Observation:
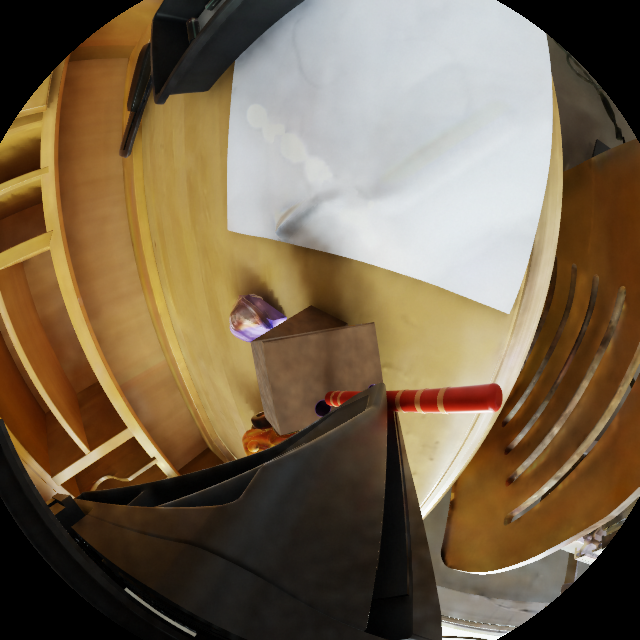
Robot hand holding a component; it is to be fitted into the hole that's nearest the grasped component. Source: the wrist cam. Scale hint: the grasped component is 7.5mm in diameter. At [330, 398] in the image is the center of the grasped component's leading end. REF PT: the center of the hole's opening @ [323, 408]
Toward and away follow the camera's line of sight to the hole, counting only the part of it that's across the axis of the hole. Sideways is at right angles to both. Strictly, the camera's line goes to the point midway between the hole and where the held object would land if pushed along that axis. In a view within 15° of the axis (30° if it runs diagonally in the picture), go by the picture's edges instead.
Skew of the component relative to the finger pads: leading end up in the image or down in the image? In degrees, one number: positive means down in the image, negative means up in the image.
0
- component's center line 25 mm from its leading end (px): [358, 399]
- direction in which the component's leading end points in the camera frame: [-0.43, 0.24, 0.87]
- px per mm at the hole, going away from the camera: 1.7
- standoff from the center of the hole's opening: 2.4 mm
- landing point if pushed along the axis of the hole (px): [327, 397]
